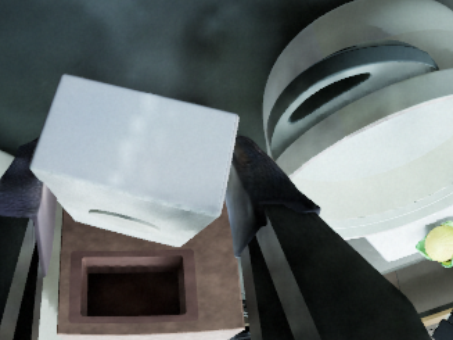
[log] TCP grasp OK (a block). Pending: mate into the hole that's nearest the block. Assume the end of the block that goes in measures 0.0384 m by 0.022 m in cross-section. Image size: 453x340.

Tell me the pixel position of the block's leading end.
(134, 204)
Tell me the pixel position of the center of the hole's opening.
(132, 286)
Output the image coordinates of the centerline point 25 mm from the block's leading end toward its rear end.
(134, 190)
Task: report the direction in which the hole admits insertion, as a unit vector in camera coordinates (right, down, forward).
[0.00, 0.61, 0.79]
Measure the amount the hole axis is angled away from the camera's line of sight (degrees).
14
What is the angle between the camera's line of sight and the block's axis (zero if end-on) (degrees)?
10
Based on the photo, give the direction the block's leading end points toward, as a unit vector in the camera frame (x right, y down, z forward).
[-0.01, 0.39, 0.92]
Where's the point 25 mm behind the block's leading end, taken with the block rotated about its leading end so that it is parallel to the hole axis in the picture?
(134, 170)
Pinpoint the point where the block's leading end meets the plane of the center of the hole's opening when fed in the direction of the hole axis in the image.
(134, 236)
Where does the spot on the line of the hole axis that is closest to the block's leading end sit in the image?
(132, 263)
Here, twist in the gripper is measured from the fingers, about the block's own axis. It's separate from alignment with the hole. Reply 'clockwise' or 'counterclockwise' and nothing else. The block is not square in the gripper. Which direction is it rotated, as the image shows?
clockwise
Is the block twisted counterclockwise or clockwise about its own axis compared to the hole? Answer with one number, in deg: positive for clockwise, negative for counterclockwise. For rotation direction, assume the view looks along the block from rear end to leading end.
15
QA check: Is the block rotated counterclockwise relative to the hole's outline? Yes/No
No
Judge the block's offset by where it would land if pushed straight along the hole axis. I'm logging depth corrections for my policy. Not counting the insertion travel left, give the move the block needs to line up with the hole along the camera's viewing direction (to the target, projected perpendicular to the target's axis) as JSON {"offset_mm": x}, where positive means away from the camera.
{"offset_mm": -22}
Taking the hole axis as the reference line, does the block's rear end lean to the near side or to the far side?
Near side
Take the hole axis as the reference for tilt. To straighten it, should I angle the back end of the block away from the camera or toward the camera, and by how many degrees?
Away from the camera, 14 degrees
